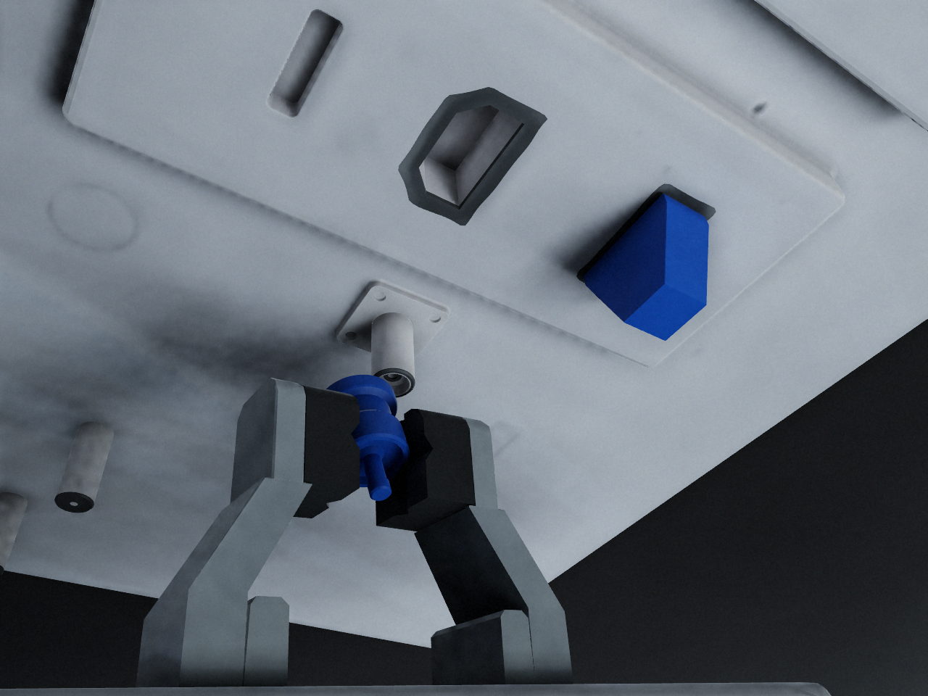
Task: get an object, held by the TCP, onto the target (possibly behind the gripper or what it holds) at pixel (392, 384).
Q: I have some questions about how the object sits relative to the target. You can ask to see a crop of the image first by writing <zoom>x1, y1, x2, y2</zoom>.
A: <zoom>250, 270, 500, 520</zoom>
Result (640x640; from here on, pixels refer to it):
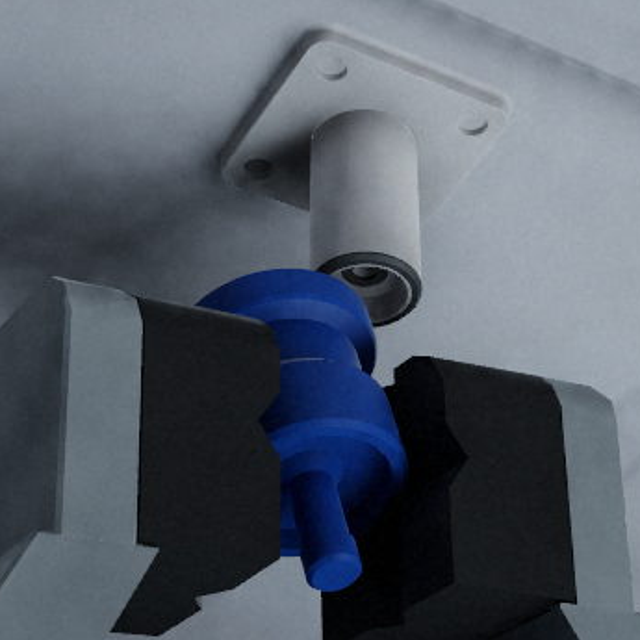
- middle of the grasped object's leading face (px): [270, 339]
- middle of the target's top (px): [365, 294]
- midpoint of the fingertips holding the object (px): [300, 349]
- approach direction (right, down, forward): [-0.07, -0.73, 0.68]
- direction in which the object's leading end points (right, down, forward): [-0.29, -0.64, 0.72]
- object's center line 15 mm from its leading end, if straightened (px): [264, 514]
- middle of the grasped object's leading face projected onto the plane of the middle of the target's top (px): [271, 296]
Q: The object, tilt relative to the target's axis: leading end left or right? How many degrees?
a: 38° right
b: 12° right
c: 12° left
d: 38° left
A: c
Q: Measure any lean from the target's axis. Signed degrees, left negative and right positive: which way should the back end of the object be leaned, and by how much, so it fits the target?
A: -12°
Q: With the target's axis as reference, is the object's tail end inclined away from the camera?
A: no
